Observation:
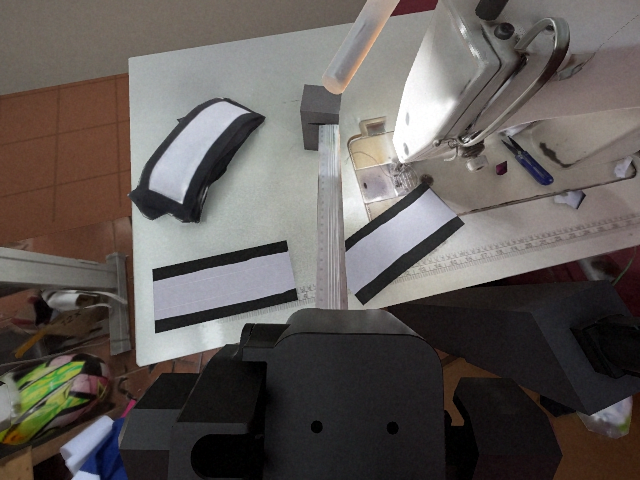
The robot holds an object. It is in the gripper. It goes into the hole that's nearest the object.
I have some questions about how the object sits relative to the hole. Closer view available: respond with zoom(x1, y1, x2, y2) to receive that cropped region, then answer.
zoom(280, 110, 380, 210)
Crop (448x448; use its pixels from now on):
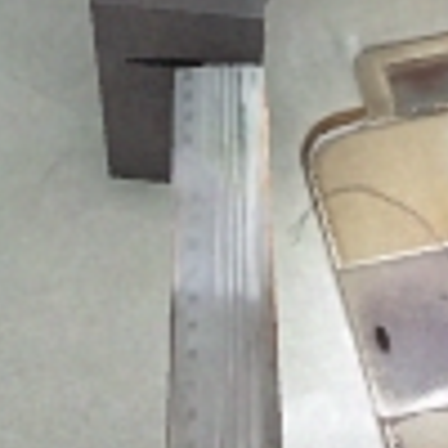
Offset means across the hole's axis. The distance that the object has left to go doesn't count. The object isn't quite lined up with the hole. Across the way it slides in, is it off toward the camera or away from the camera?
toward
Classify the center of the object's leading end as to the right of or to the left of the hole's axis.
right
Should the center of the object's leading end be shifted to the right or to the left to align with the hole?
left
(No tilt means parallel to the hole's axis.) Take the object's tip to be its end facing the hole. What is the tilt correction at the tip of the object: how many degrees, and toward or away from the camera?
14° toward the camera
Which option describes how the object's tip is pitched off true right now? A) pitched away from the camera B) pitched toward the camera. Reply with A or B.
A
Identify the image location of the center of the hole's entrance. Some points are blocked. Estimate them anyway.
(172, 62)
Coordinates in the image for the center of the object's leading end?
(219, 67)
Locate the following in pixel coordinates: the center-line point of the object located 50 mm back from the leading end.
(220, 174)
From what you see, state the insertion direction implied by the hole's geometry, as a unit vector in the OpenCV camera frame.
[0.12, -0.96, 0.25]
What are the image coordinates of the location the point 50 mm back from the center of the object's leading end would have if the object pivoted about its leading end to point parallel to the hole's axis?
(201, 200)
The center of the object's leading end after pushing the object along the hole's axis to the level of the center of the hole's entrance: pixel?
(220, 61)
